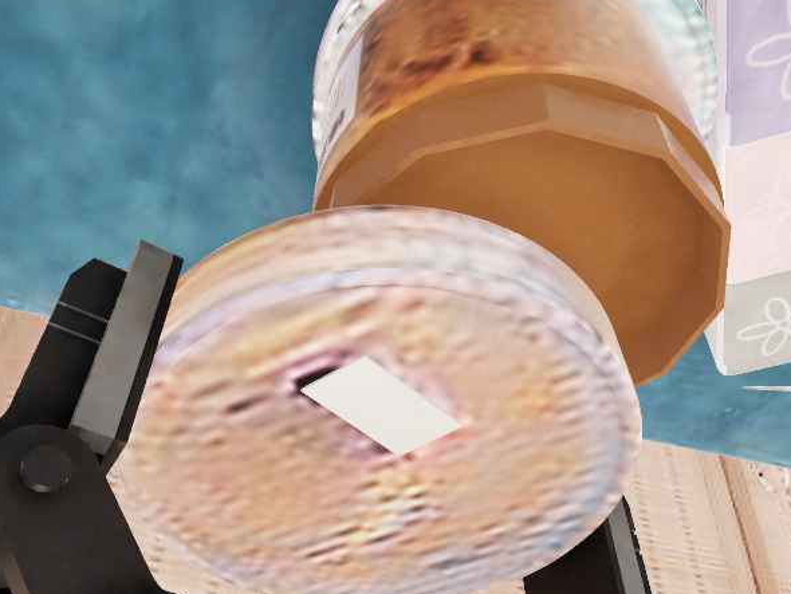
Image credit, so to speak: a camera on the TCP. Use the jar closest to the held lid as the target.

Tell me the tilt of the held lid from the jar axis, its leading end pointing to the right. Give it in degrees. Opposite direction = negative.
-4

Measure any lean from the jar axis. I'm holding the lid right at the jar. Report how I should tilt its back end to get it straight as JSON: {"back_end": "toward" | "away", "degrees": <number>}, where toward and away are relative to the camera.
{"back_end": "away", "degrees": 6}

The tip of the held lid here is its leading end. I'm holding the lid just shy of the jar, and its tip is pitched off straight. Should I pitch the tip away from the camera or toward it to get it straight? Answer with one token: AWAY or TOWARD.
TOWARD

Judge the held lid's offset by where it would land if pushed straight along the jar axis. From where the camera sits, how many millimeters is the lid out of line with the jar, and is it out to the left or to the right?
25.4 mm, to the left

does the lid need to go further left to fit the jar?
no

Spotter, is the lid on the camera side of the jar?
No
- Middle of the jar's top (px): (515, 304)
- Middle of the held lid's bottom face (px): (377, 411)
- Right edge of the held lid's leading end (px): (618, 390)
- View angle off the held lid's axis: 47°
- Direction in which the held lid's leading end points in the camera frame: [-0.04, -0.67, 0.74]
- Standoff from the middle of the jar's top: 2.06 cm
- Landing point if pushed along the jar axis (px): (381, 326)
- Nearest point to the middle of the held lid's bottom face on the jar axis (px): (525, 391)
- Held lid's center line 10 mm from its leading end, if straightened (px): (375, 459)
